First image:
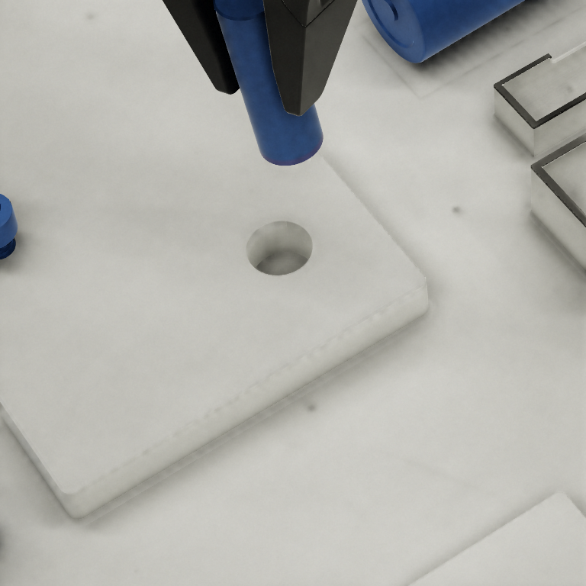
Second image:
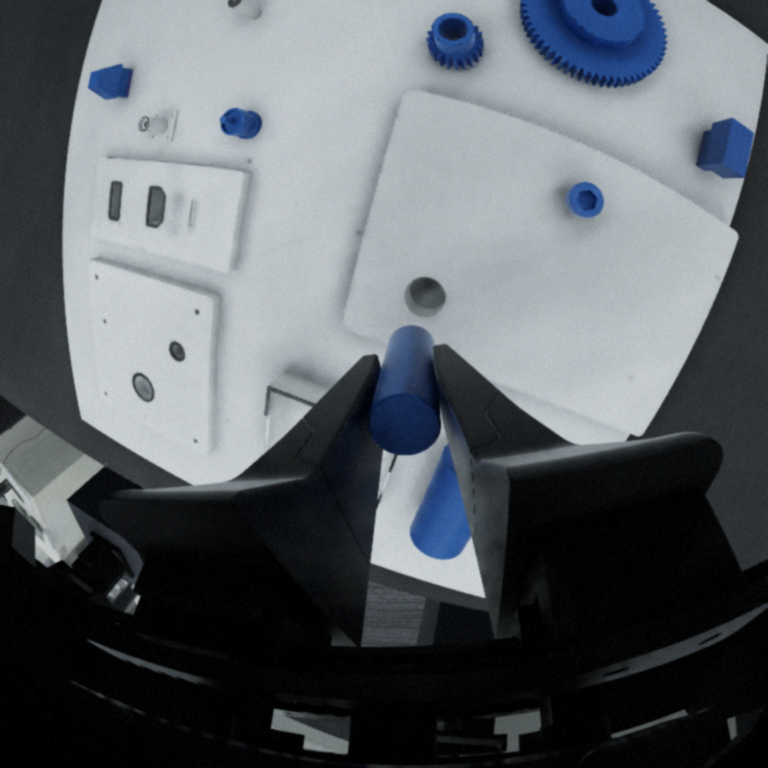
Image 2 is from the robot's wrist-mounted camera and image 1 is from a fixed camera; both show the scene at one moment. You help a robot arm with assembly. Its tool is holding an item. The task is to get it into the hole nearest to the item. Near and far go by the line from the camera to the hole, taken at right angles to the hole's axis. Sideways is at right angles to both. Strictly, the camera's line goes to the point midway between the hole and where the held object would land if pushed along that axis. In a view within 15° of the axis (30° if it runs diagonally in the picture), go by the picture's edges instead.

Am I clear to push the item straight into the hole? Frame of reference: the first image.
Not yet. Tilt the item's rear end 6.2° right and 6.1° towards the camera, pivoting on its leading end. Move the item 0.0070 m left and 0.0065 m towards the camera. Then guide it straight in.
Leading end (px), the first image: (291,142)
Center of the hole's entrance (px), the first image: (279,247)
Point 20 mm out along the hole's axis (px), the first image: (271,200)
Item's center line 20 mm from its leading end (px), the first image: (273,85)
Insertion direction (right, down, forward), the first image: [0.09, 0.56, 0.82]
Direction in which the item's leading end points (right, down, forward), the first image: [0.21, 0.63, 0.75]
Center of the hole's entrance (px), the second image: (424,297)
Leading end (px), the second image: (411,347)
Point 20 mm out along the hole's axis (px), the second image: (417,309)
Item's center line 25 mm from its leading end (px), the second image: (409,378)
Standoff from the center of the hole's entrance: 0.0332 m
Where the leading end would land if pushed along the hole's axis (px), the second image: (424,319)
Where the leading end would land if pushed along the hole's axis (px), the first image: (303,223)
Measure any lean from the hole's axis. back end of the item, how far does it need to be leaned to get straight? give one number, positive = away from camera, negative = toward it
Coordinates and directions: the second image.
+4.4°
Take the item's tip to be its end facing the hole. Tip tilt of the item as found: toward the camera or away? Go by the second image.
As found, the tip is tilted 4.4° away from the camera.
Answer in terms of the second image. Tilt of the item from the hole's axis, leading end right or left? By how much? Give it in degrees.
7.5° left
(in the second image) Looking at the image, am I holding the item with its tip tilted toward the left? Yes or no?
Yes
